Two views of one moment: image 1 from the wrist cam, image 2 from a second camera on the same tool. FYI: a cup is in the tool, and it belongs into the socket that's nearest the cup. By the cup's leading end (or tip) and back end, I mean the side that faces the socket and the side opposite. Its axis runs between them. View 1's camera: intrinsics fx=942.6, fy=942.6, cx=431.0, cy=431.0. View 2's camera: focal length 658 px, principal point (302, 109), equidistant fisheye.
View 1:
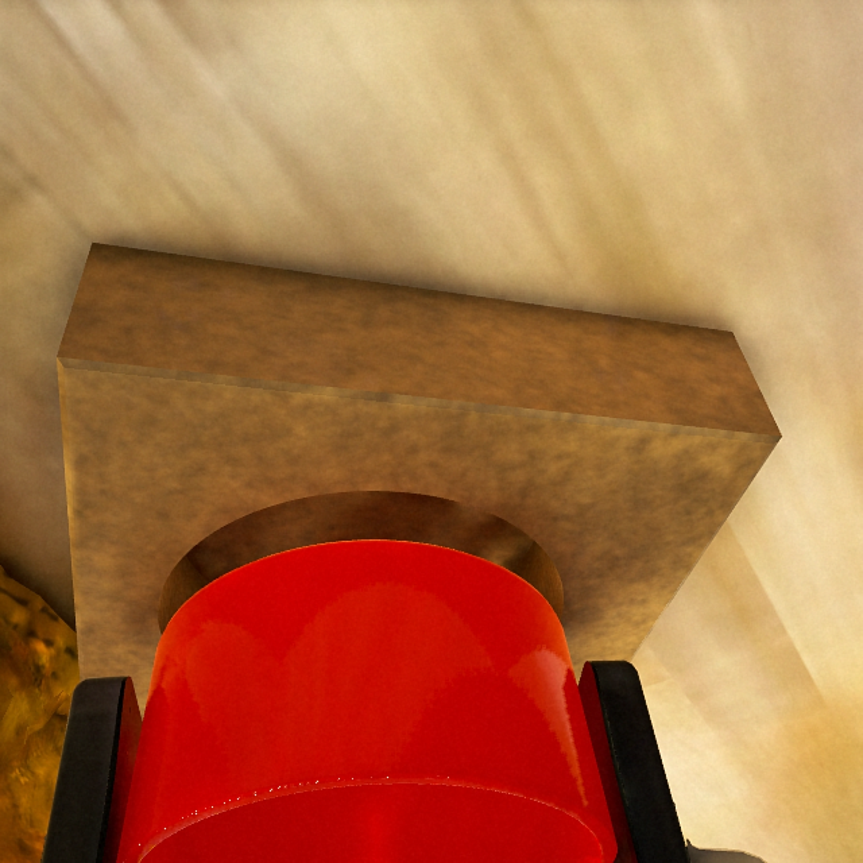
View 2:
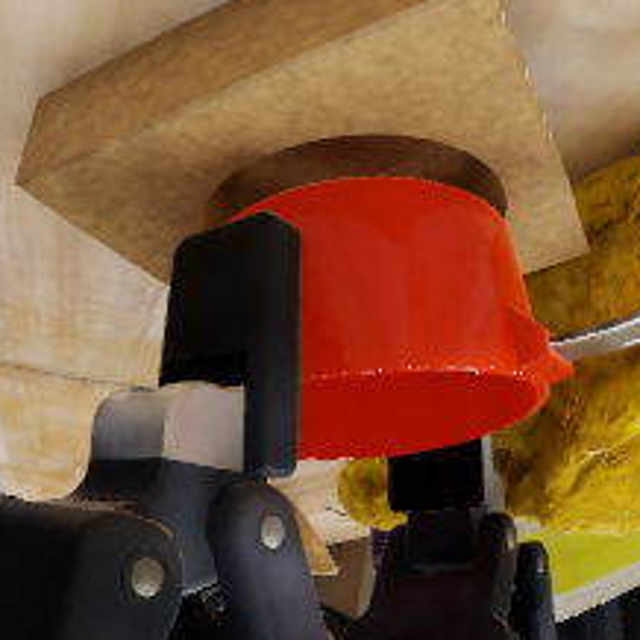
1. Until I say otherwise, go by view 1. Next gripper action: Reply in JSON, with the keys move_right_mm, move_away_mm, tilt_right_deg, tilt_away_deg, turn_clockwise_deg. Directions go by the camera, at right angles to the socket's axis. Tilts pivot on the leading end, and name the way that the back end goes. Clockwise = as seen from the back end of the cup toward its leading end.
{"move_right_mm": 0.3, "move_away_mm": 0.1, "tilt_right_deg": 0, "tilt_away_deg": 0, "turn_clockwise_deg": 0}
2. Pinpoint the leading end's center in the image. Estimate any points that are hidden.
(364, 658)
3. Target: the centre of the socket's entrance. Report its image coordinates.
(364, 623)
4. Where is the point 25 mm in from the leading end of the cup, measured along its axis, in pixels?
(369, 825)
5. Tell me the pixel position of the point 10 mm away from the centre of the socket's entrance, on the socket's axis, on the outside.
(366, 681)
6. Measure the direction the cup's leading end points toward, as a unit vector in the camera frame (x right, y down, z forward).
[-0.08, -0.70, 0.71]
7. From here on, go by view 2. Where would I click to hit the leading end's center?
(357, 261)
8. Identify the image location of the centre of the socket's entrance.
(354, 233)
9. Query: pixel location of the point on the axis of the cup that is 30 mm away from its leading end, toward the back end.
(370, 409)
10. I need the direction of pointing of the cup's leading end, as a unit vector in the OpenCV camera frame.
[-0.03, -0.75, 0.66]
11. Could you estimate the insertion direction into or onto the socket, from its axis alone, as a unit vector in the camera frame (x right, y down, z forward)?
[-0.04, -0.75, 0.66]
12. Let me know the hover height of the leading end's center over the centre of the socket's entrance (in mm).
6.3 mm
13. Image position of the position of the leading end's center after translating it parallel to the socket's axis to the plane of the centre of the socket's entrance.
(355, 233)
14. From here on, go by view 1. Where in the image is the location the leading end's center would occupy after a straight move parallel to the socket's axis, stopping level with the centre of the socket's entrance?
(362, 623)
